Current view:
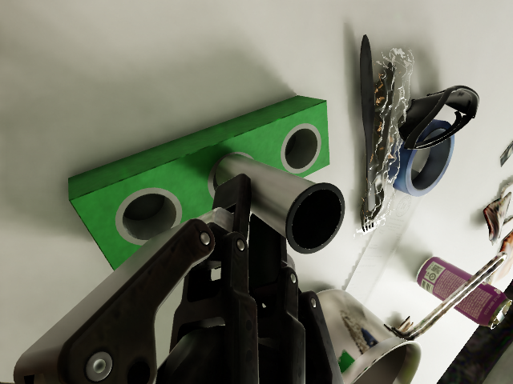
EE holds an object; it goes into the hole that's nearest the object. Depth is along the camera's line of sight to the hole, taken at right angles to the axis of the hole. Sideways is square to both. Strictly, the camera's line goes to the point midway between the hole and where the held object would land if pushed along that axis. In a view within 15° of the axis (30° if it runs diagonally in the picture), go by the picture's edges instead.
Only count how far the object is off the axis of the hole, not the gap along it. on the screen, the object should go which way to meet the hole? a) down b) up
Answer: a
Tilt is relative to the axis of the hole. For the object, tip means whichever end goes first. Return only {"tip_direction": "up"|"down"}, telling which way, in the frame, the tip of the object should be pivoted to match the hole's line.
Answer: {"tip_direction": "up"}
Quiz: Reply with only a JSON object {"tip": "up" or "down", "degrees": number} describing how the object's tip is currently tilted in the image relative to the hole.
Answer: {"tip": "down", "degrees": 3}
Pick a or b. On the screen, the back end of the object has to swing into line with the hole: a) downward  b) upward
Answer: a
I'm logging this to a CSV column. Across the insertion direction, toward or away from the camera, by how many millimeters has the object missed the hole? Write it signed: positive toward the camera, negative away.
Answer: 7
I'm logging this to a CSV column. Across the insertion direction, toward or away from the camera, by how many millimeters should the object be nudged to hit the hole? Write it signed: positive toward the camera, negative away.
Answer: -7
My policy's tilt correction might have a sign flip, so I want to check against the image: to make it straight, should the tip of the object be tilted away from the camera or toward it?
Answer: The tip should be tilted toward the camera.
